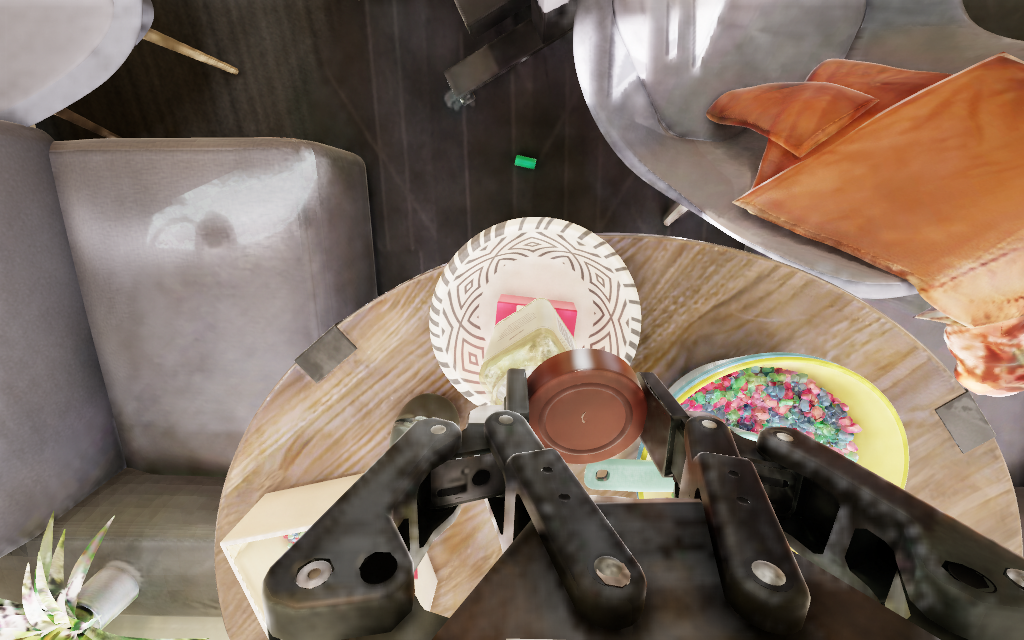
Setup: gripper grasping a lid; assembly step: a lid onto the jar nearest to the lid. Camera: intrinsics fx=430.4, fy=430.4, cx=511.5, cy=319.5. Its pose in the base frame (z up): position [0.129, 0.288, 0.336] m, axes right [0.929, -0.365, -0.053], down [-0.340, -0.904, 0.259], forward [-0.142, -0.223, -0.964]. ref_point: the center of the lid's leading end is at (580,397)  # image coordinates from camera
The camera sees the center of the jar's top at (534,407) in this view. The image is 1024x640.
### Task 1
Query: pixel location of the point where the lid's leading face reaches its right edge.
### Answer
(640,391)
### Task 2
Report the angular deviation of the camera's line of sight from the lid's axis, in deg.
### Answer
41
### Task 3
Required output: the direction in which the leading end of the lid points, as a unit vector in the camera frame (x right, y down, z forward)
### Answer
[-0.01, -0.50, 0.87]
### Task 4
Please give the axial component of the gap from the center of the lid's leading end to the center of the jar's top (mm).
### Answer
19.5
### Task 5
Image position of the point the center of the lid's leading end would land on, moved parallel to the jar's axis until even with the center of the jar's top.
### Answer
(575,377)
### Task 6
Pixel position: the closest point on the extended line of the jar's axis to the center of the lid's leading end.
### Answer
(534,430)
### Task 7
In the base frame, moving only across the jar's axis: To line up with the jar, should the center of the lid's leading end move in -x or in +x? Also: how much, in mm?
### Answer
21.2 mm -x
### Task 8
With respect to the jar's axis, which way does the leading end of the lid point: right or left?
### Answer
Left
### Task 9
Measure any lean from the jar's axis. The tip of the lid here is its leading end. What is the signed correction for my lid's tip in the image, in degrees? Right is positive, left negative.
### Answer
2°
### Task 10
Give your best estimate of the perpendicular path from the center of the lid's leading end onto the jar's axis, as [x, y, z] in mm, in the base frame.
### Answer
[-21.2, -6.9, 0.0]
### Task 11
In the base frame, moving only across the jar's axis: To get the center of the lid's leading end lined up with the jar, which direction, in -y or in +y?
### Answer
-y
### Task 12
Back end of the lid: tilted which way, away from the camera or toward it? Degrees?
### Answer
Away from the camera, 15°
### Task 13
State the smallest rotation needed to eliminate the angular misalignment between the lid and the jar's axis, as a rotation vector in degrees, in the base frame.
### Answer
[-15, 2, 0]
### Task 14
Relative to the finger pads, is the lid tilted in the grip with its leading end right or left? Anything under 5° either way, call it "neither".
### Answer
neither
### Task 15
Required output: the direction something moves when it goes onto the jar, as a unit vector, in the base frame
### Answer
[0.00, 0.00, -1.00]
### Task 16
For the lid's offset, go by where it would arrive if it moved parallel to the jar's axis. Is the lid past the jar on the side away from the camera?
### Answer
No
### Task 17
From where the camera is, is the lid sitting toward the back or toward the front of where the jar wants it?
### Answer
front
